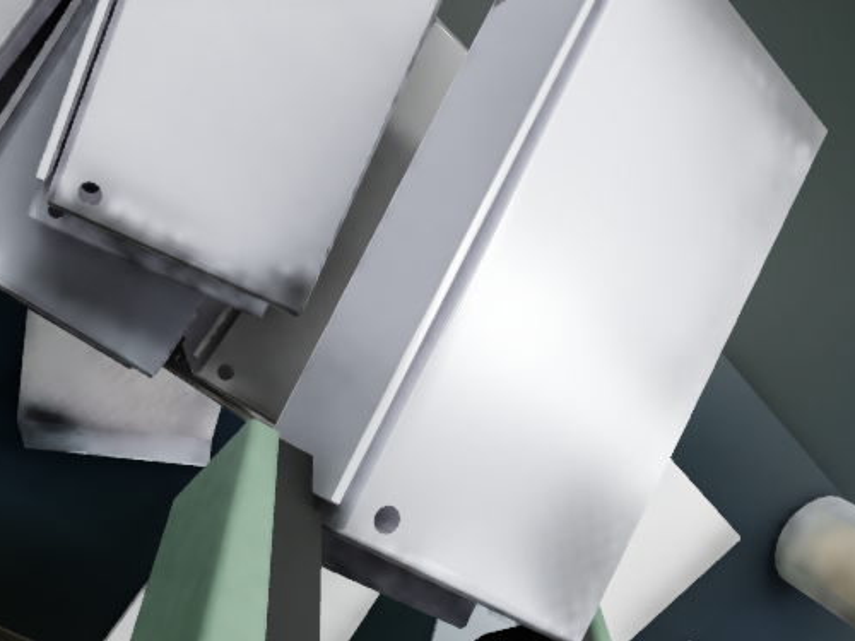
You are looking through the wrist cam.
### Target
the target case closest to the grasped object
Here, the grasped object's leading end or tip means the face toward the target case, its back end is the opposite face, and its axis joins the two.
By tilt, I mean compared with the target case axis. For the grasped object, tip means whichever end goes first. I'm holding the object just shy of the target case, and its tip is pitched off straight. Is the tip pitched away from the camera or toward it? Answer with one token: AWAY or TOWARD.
TOWARD
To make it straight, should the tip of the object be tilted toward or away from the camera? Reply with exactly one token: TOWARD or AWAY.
AWAY
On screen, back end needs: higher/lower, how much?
Lower, 14°
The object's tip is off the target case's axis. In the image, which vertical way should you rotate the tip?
Up
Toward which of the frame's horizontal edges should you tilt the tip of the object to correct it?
Toward the top edge
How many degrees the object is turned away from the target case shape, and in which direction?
3° counterclockwise
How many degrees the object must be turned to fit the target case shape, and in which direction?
3° clockwise
